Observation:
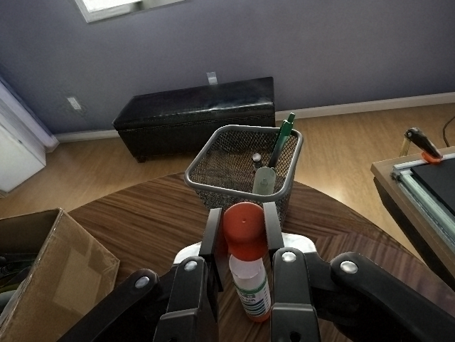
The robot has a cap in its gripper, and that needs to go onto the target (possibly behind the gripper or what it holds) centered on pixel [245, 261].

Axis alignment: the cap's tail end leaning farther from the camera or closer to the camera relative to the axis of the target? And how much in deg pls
1° closer
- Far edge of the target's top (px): [241, 246]
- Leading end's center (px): [248, 240]
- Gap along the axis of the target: 29.8 mm
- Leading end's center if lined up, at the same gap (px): [239, 239]
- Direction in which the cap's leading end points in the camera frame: [0.19, 0.70, 0.69]

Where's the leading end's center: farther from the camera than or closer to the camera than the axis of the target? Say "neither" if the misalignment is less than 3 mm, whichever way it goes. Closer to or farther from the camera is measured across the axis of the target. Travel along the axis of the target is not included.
neither

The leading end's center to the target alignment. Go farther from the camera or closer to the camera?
Farther
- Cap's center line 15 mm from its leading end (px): [245, 226]
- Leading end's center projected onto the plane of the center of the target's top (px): [253, 262]
